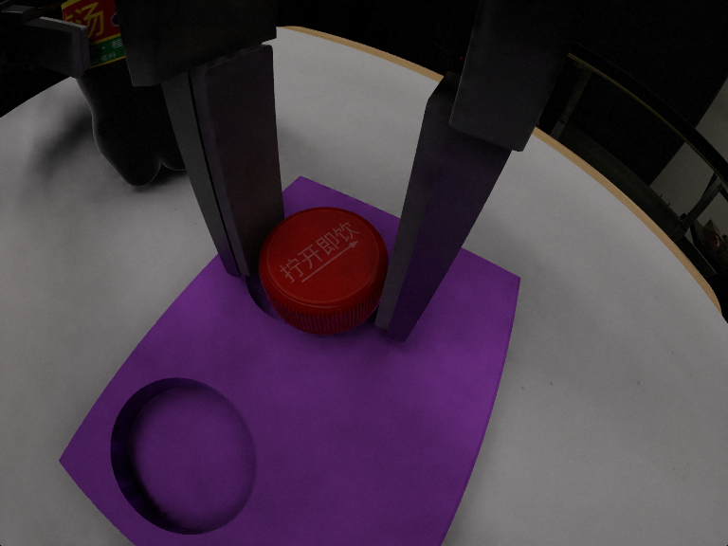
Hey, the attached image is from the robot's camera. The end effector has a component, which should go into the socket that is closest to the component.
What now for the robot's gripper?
Swing the component's top 6° right and 5° farther from the camera, pivoting on its bottom. Move the component 4.0 mm left and 5.2 mm farther from the camera. Then slide it straight in.

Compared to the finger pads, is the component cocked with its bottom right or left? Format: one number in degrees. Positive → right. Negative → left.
0

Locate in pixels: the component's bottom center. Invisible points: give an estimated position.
[325, 280]

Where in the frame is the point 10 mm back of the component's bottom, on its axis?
[322, 258]

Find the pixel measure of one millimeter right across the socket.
3.7

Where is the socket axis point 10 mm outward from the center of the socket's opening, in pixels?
[311, 243]

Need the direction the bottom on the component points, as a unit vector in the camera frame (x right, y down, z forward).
[-0.05, 0.51, 0.86]

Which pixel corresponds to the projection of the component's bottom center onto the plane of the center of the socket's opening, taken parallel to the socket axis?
[324, 284]

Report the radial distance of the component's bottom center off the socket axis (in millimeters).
6.5
